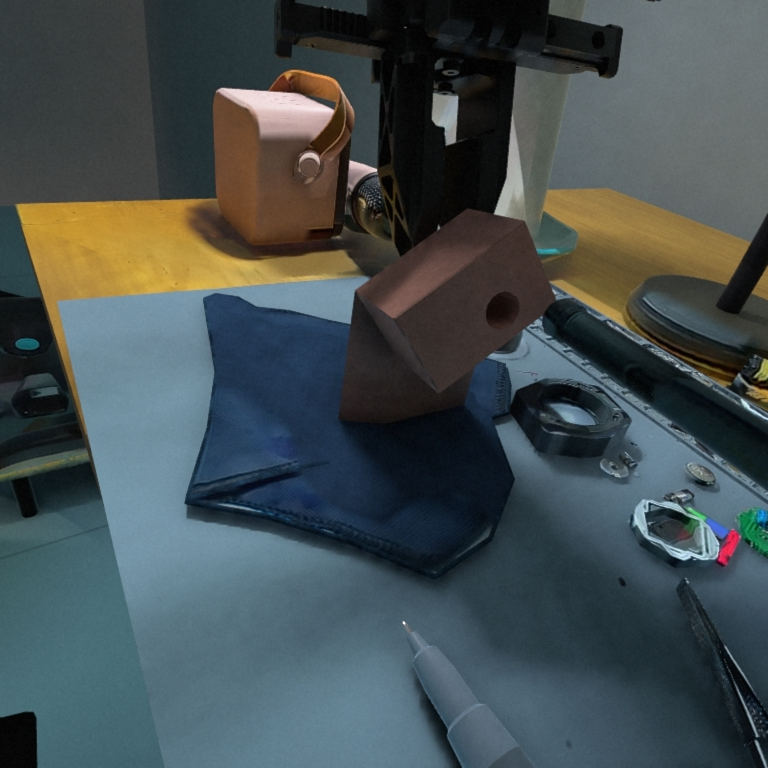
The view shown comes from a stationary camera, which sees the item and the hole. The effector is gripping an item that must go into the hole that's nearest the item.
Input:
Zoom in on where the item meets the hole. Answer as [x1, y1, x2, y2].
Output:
[420, 190, 680, 450]
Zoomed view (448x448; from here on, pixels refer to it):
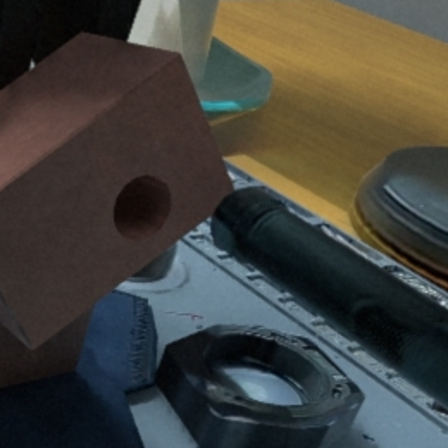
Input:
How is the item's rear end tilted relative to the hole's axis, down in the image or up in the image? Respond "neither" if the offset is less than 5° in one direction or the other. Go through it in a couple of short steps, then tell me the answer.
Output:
Leading end at [237, 216]
30 mm back along its center line: [371, 307]
If it were straight, that would be at [381, 278]
The difference has a component of 29.9 px down in the image
At about 7.75 px/mm, that's 29.9 / 7.75 = 3.9 mm
Its rear end leans asin(3.9 / 30) = 7° that way, so its leading end points up in the image
=> down
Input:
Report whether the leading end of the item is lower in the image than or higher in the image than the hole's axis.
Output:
higher
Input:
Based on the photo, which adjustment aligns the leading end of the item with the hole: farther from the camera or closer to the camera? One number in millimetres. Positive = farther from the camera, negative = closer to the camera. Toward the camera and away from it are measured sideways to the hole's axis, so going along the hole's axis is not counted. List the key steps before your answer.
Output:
Leading end at [237, 216], hole at [142, 208]
Gap along the axis ≈ 18.4 mm
Pushed straight in, it lands at [170, 187]
Its miss has a component of 16.2 px farther from the camera
Scale that way ≈ 4.55 px/mm
Offset = 16.2 / 4.55 = 3.6 mm
=> -3.6
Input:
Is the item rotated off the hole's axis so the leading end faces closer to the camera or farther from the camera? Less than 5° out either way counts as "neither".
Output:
neither
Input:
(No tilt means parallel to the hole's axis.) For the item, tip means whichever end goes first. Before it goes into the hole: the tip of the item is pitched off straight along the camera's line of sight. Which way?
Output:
Toward the lens
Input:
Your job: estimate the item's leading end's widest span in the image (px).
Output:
72
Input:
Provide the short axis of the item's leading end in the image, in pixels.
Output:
49
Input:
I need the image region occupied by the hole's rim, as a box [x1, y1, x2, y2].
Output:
[113, 174, 171, 241]
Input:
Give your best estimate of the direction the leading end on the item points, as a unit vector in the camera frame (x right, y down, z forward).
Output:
[-0.35, -0.50, 0.79]
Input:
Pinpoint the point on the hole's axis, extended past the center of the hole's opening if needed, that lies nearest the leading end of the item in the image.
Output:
[206, 238]
